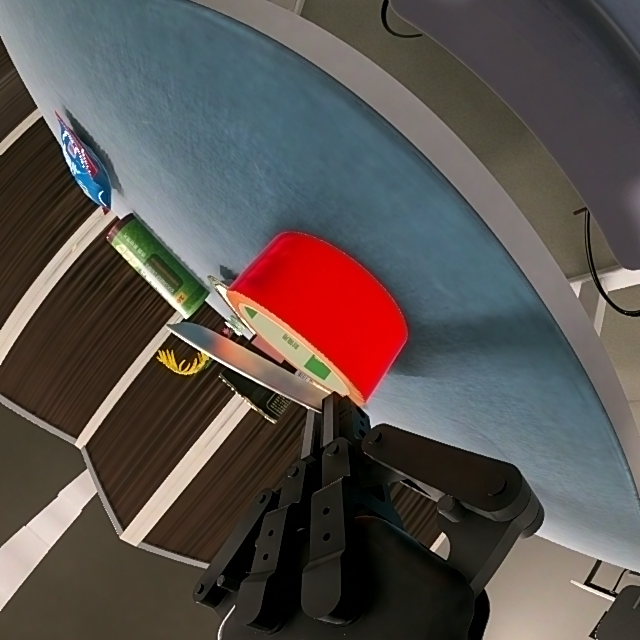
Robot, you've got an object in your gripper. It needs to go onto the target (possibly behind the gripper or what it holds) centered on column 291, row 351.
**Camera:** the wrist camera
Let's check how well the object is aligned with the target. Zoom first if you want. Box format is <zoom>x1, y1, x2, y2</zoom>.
<zoom>160, 200, 450, 490</zoom>
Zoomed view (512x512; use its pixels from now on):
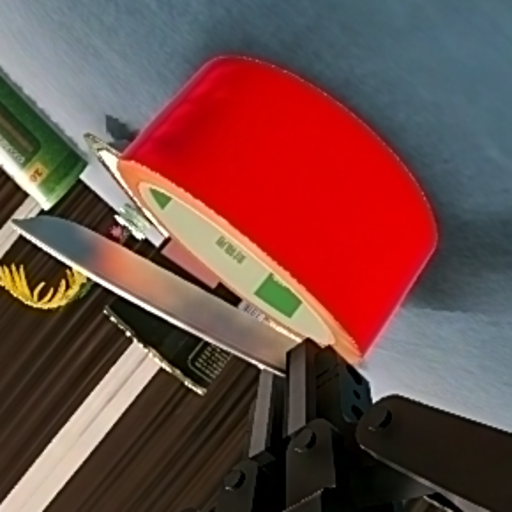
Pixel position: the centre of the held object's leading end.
(196,290)
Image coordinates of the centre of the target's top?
(232,267)
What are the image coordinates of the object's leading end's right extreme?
(328,358)
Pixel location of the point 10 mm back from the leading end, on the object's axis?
(184,314)
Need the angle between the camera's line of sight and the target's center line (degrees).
81
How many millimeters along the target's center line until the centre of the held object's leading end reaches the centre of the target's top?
10.9 mm
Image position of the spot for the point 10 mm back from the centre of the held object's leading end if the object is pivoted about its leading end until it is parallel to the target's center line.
(179,311)
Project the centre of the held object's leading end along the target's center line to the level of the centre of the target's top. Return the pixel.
(215,268)
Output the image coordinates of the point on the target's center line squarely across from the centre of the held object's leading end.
(211,293)
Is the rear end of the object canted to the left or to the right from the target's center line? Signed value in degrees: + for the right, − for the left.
12
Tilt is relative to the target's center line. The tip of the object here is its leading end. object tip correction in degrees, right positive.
12
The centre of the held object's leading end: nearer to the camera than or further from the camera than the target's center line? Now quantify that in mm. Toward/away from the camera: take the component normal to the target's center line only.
Hard to tell from this view: probably between 19.0 mm further and 35.0 mm further. I'd look again from closer, or from another side.
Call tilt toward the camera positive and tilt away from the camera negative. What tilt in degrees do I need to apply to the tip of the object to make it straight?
-3°
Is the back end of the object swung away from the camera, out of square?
Yes
